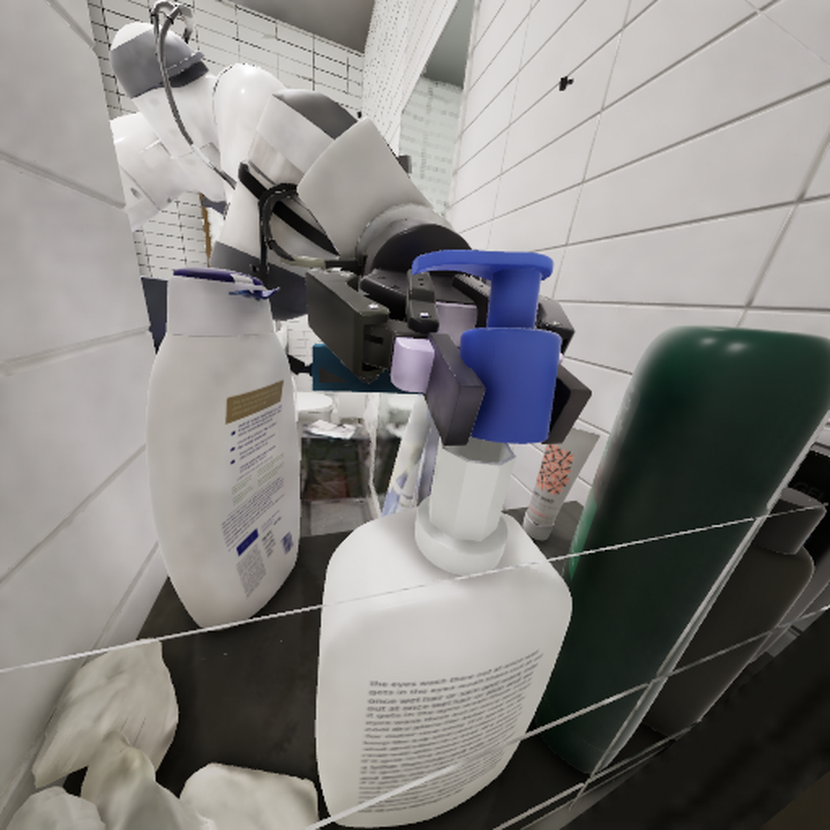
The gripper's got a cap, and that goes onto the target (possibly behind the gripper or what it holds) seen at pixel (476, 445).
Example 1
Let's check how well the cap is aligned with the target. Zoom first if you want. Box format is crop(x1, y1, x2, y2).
crop(290, 170, 650, 530)
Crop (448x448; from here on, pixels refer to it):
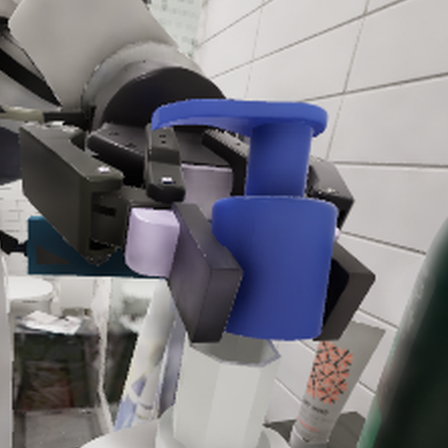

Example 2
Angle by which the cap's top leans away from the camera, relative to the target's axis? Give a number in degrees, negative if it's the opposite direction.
8

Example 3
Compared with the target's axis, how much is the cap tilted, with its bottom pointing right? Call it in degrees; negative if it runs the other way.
6

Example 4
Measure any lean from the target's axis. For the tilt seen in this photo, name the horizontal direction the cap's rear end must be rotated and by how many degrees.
Right, 6°

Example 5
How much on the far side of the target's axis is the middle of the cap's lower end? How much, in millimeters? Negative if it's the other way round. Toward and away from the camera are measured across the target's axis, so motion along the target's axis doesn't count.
4.9

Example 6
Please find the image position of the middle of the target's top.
(232, 342)

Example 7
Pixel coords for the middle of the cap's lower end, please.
(258, 324)

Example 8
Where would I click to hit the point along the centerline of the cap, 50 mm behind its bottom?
(282, 121)

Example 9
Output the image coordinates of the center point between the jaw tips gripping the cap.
(283, 311)

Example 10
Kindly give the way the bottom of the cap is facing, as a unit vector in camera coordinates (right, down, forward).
[-0.06, 0.98, 0.20]

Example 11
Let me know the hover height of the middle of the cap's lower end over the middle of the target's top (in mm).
4.8 mm

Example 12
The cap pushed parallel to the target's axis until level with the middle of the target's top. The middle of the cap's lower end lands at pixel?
(254, 340)

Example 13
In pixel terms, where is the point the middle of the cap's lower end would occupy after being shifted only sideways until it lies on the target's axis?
(235, 326)

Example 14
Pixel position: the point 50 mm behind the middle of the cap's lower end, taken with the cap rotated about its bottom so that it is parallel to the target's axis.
(308, 114)
